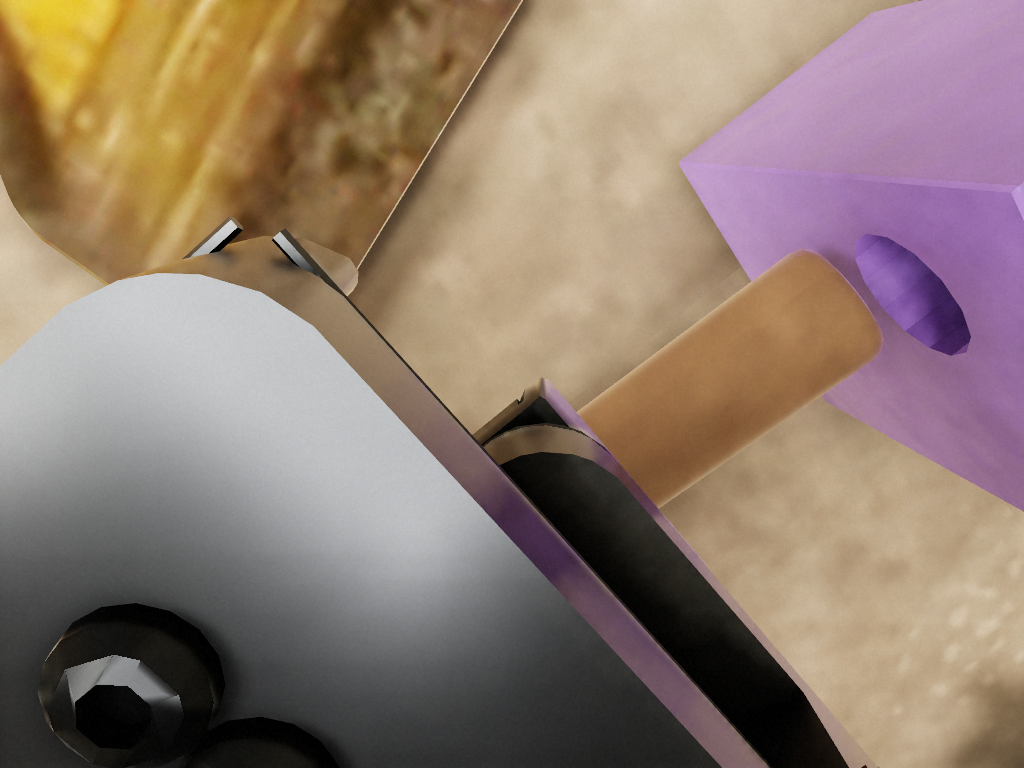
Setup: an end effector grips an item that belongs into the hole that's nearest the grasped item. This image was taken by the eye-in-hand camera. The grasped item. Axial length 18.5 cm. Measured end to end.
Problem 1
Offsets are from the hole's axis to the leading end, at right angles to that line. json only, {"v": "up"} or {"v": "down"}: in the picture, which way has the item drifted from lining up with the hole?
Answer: {"v": "up"}
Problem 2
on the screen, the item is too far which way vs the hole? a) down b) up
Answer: b
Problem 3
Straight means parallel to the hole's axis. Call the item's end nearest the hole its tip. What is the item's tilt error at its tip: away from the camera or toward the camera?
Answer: The tip is off by 11° toward the camera.
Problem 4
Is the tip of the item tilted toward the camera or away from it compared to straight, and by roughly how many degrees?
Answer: Toward the camera, 11°
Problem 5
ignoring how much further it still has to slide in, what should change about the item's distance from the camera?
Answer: make it closer
